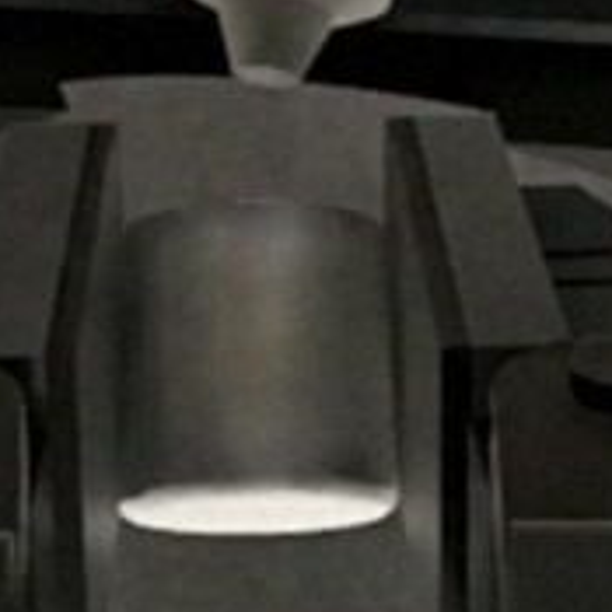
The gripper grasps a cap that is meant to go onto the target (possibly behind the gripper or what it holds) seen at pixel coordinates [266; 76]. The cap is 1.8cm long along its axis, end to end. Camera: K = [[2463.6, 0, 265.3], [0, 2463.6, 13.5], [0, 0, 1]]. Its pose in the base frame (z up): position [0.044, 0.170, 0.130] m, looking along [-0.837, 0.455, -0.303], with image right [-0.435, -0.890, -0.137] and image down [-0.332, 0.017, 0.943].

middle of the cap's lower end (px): (252, 234)
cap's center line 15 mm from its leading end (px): (256, 463)
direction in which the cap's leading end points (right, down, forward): [-0.02, -0.94, 0.33]
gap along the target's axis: 10.8 mm
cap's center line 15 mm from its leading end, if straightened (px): (219, 462)
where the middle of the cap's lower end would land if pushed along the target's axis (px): (274, 78)
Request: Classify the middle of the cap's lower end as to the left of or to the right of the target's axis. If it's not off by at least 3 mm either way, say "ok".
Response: ok
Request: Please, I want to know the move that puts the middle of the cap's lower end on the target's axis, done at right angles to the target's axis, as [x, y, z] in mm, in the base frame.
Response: [0.3, 0.5, 0.0]
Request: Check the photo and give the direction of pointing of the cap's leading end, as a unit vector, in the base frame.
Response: [0.05, 0.15, -0.99]
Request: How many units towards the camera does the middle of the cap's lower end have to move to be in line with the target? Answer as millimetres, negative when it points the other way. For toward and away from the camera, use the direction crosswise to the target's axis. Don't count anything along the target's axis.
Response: 0.1
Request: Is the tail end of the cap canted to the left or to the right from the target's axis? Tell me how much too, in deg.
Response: right, 9°
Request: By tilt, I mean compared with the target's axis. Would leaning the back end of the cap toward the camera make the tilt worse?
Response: Yes
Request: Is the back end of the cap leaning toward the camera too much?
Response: Yes
